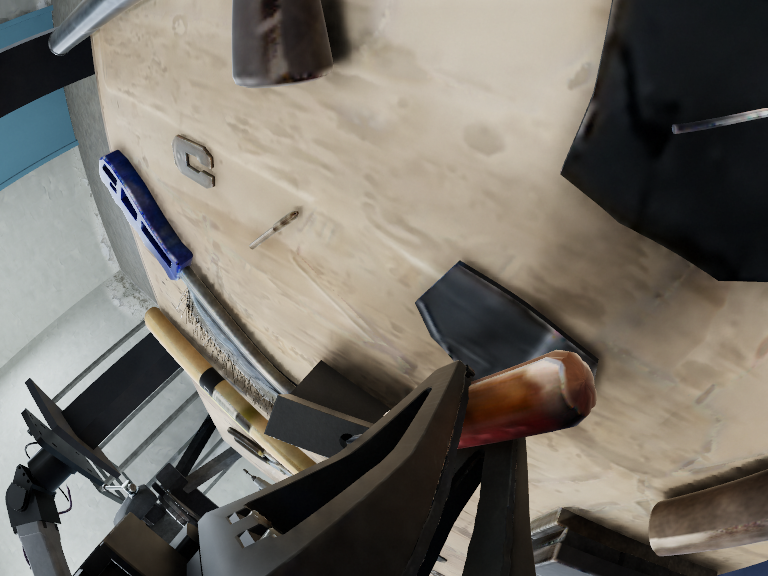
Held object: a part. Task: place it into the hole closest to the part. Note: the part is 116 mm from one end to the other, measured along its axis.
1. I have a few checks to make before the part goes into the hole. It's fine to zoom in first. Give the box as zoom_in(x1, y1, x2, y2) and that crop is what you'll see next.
zoom_in(290, 400, 390, 500)
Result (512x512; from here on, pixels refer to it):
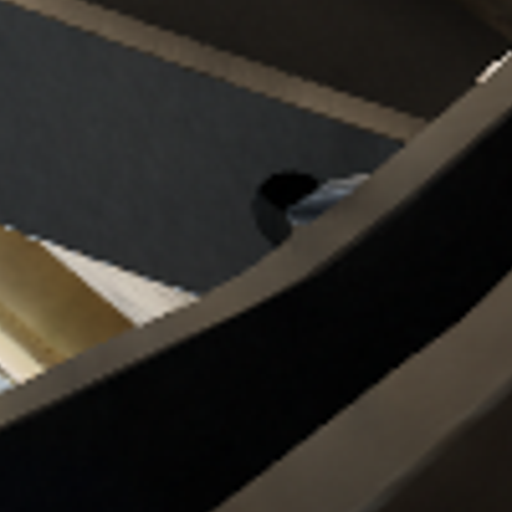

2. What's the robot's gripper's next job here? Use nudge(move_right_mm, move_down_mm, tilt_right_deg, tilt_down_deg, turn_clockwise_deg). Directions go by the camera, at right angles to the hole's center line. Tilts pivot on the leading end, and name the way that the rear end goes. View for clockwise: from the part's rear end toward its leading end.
nudge(0.0, 0.1, -24, 11, 0)

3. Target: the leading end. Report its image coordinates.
[294, 214]

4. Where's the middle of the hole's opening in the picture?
[293, 211]

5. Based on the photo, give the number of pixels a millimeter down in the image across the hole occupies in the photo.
11.0

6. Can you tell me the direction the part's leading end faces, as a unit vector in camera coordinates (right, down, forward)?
[-0.50, 0.41, 0.76]

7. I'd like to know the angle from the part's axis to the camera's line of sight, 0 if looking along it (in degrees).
25

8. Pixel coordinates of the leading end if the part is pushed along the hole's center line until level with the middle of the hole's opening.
[293, 210]
